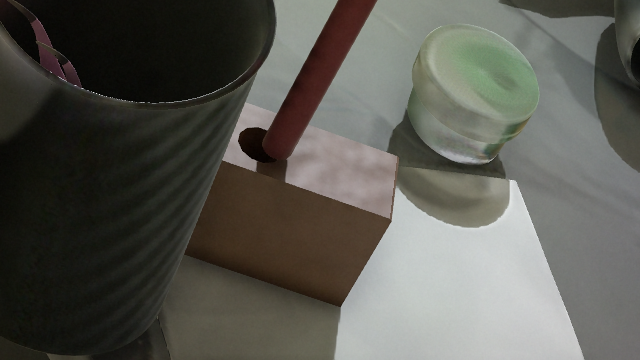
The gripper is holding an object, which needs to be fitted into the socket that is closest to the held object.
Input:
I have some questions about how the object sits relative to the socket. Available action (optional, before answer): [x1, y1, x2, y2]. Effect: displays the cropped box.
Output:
[180, 60, 310, 190]
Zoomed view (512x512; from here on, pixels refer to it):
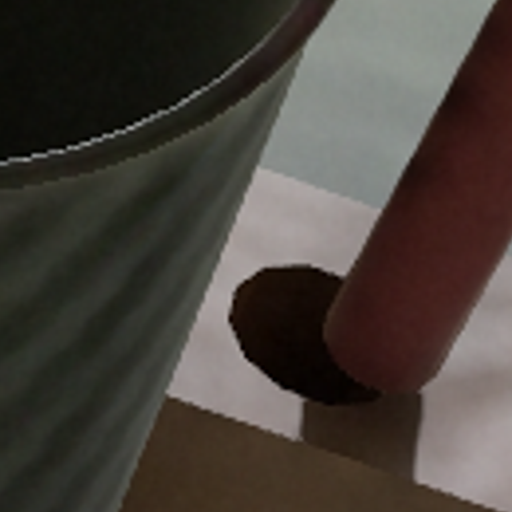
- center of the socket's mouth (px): [317, 334]
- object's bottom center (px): [376, 354]
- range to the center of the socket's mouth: 51.2 cm
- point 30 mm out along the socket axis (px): [465, 39]
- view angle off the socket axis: 47°
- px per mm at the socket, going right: 14.4
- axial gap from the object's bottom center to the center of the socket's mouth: 1.2 mm
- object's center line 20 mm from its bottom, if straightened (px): [474, 160]
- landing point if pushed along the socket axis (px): [370, 366]
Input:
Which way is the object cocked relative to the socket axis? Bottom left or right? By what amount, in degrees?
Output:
left, 1°
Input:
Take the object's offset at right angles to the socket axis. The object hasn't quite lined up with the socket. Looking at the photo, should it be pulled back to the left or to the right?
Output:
It should be pulled back to the left.
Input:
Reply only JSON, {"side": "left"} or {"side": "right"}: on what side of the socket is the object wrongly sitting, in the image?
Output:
{"side": "right"}
